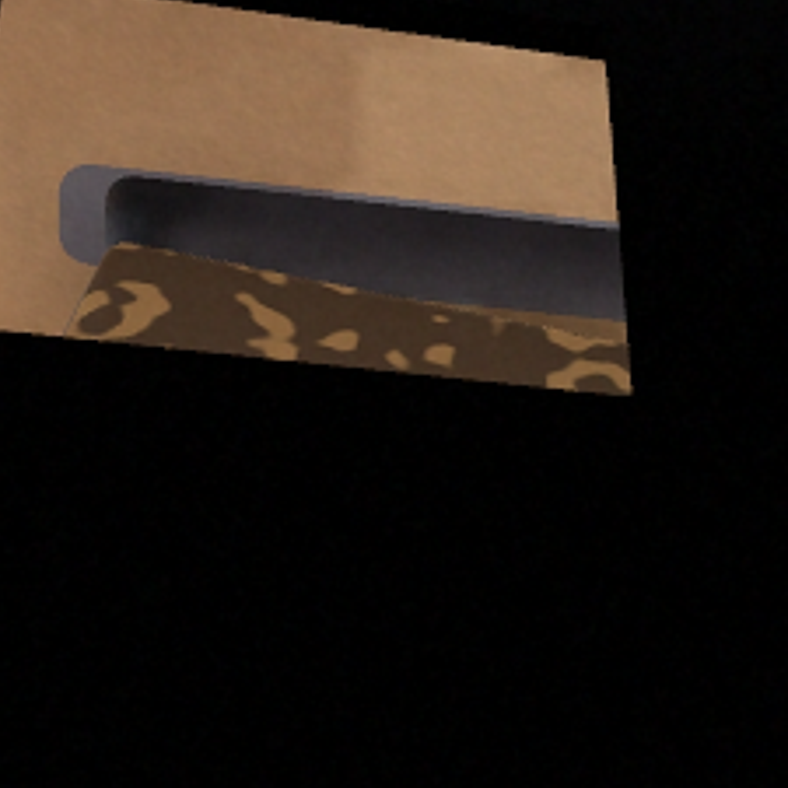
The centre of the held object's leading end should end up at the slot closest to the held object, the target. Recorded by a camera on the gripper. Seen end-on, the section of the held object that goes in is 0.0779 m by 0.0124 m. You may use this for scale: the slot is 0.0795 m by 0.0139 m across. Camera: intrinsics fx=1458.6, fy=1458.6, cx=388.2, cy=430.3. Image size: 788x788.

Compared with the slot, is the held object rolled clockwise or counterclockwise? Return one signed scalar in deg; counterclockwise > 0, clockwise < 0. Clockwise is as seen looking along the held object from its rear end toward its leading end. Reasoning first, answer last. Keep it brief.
Across its leading end, its midline runs from (114, 265) to (692, 384)
Matched to the slot, that would run from (114, 266) to (692, 383)
So it's rolled about 0°
Final answer: 0

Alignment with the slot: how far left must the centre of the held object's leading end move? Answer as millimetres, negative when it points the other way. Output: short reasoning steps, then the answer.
Leading end at (402, 324), slot at (400, 249)
Gap along the axis ≈ 14.6 mm
Pushed straight in, it lands at (399, 261)
Its miss has a component of 1.0 px left
Scale that way ≈ 7.34 px/mm
Offset = 1.0 / 7.34 = 0.1 mm
Final answer: -0.1

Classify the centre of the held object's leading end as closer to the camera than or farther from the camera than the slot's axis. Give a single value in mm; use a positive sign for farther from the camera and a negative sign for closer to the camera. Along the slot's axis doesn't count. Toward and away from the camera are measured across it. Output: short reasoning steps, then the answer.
Leading end at (402, 324), slot at (400, 249)
Gap along the axis ≈ 14.6 mm
Pushed straight in, it lands at (399, 261)
Its miss has a component of 12.0 px farther from the camera
Scale that way ≈ 6.15 px/mm
Offset = 12.0 / 6.15 = 2.0 mm
Final answer: 2.0

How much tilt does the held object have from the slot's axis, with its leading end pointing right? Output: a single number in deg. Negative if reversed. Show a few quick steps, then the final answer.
Leading end at (402, 324)
10 mm back along its center line: (391, 372)
If it were straight, that would be at (404, 372)
The difference has a component of 13.2 px left
At about 8.07 px/mm, that's 13.2 / 8.07 = 1.6 mm
Its rear end leans asin(1.6 / 10) = 9° that way, so its leading end points right
Final answer: 9

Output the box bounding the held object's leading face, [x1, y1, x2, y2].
[113, 231, 703, 415]

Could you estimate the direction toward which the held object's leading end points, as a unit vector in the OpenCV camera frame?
[0.15, -0.65, 0.75]

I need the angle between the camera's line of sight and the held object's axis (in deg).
37°

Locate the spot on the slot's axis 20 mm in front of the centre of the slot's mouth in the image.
(404, 338)
